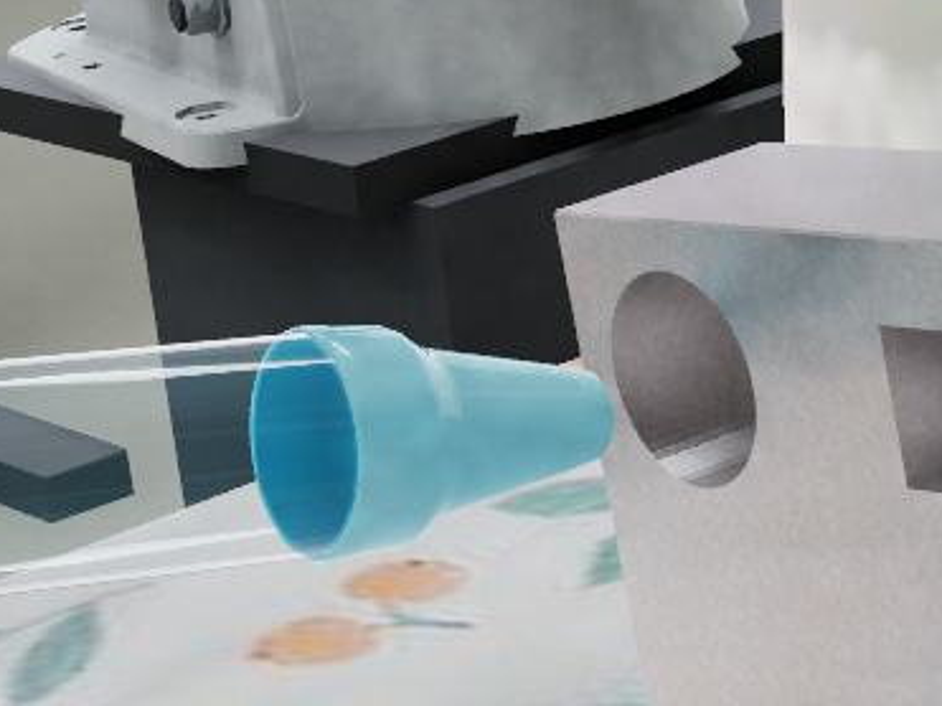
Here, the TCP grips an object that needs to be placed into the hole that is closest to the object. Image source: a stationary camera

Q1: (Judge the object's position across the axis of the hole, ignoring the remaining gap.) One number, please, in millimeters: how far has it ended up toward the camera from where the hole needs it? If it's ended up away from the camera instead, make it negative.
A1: -3.5 mm

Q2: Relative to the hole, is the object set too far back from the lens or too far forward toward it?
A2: Too far back from the lens, 3.5 mm.

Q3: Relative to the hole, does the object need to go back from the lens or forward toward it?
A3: Forward toward the lens, 3.5 mm.

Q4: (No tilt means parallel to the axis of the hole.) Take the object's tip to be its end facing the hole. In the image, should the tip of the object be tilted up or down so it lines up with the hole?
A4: up
